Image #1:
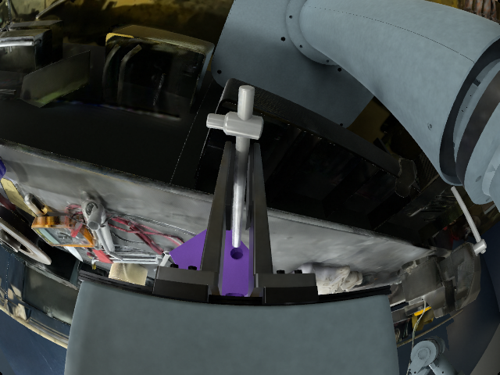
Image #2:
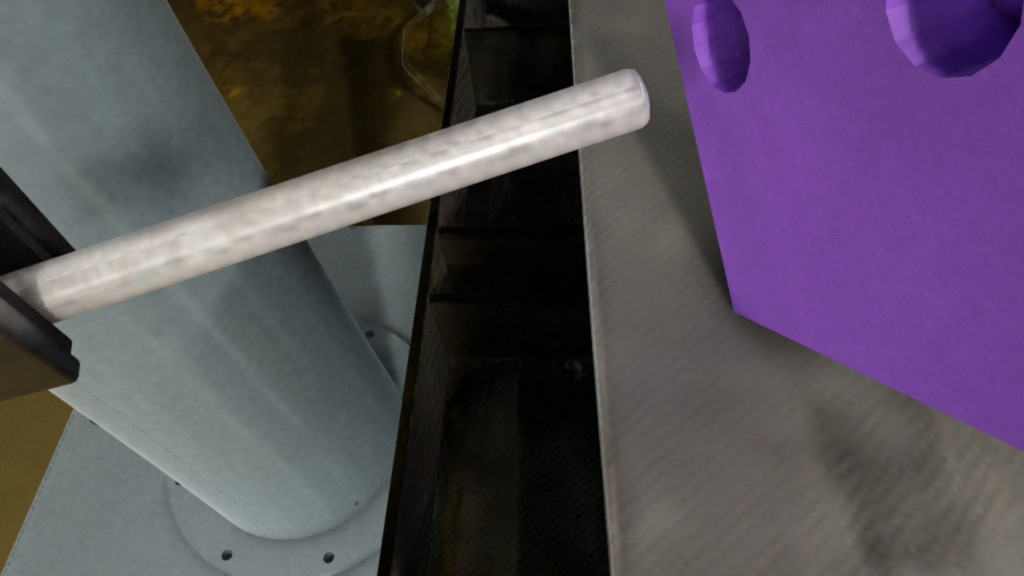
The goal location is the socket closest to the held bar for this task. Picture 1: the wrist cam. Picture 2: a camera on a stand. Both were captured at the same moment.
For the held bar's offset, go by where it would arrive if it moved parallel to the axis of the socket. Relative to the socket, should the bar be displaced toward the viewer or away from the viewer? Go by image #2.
Toward the viewer
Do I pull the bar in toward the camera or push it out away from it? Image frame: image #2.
Pull it in toward the camera, 3.7 mm.
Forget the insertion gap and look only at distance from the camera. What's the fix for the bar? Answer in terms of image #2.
Move it toward the camera.
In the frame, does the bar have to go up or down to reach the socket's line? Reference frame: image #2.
It has to go up in the frame.
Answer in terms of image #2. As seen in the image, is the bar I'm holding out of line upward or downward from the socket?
downward
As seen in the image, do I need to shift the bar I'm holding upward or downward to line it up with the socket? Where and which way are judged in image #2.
upward
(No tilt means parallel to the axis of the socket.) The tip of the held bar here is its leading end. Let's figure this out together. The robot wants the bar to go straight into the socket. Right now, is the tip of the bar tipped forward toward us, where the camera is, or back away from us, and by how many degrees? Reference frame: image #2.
Forward toward us, 8 degrees.
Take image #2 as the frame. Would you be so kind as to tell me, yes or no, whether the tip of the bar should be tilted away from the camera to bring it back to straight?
Yes
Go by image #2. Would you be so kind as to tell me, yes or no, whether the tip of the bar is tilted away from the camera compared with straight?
No
